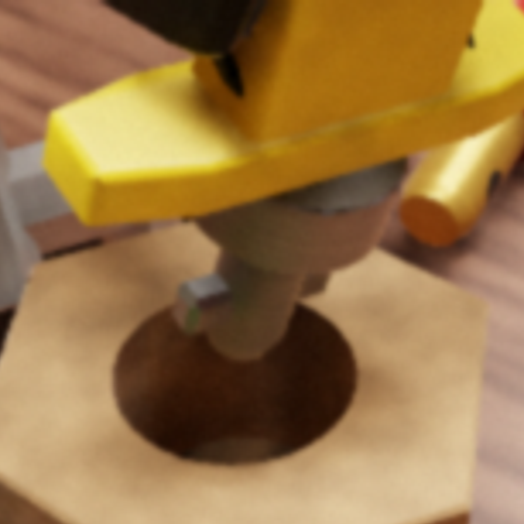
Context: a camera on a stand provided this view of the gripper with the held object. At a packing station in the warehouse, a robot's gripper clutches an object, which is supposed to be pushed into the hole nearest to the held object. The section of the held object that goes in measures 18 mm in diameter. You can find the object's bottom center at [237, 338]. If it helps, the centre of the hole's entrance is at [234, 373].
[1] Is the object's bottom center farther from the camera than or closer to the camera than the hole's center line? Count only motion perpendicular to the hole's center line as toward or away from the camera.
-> Farther
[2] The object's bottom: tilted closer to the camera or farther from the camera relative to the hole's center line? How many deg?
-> Farther, 5 degrees
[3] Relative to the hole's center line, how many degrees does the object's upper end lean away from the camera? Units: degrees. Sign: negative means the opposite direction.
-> -5
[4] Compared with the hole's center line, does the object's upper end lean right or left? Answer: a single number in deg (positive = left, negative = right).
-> -14
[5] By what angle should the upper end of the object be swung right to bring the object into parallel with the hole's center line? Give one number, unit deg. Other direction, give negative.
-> -14
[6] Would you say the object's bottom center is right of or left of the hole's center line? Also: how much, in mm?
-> 0 mm
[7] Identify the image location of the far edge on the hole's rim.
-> [230, 290]
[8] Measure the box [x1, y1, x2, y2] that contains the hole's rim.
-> [111, 291, 356, 464]
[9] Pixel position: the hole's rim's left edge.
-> [111, 378]
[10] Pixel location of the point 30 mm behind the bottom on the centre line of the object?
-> [317, 92]
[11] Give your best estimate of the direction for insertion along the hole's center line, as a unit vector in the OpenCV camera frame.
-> [0.06, 0.65, 0.76]
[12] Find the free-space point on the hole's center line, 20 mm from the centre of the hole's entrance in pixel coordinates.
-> [227, 209]
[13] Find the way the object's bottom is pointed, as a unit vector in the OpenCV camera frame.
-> [-0.18, 0.58, 0.79]
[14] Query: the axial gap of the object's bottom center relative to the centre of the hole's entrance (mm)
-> 3 mm
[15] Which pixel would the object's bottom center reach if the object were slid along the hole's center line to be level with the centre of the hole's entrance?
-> [238, 362]
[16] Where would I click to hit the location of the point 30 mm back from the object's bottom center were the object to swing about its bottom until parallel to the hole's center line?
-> [227, 69]
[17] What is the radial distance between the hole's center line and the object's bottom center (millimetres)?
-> 2 mm
